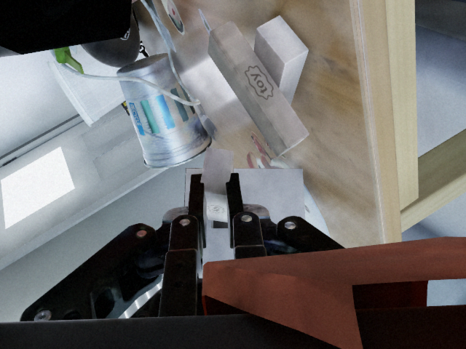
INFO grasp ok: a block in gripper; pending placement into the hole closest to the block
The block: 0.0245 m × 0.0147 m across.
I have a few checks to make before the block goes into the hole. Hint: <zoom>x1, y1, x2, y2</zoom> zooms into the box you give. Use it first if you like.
<zoom>160, 150, 260, 250</zoom>
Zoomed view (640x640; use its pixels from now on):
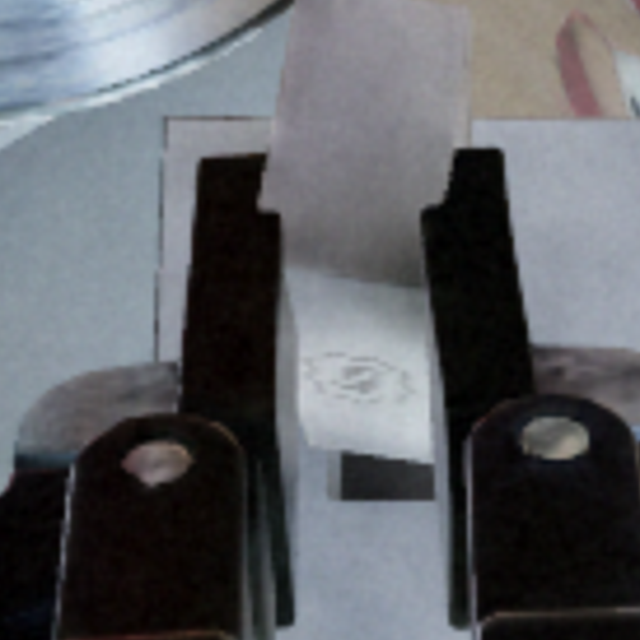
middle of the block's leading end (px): (390, 346)
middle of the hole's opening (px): (397, 388)
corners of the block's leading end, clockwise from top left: (342, 231), (473, 249), (440, 465), (306, 446)
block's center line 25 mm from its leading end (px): (383, 288)
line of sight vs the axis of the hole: 12 degrees
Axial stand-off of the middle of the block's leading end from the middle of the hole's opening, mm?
Can't tell exactly when looking along the axis: about 0 to 26 mm. A look from the side would help.
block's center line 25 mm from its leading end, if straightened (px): (384, 289)
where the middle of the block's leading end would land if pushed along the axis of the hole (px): (392, 361)
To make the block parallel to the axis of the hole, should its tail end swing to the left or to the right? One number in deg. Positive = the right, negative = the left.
0
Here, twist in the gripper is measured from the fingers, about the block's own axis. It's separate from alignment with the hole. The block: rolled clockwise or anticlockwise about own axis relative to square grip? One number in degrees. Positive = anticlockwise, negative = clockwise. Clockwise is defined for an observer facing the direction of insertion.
-11
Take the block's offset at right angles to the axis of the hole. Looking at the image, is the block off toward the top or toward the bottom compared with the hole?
It's off toward the top of the image.
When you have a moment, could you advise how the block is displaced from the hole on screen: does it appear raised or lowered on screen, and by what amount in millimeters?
Raised, 3 mm
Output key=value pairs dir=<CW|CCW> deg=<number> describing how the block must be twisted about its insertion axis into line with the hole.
dir=CCW deg=8
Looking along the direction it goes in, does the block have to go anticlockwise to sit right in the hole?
Yes
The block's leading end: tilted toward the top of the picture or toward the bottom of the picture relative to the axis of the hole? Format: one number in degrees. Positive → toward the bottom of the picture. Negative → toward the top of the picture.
0
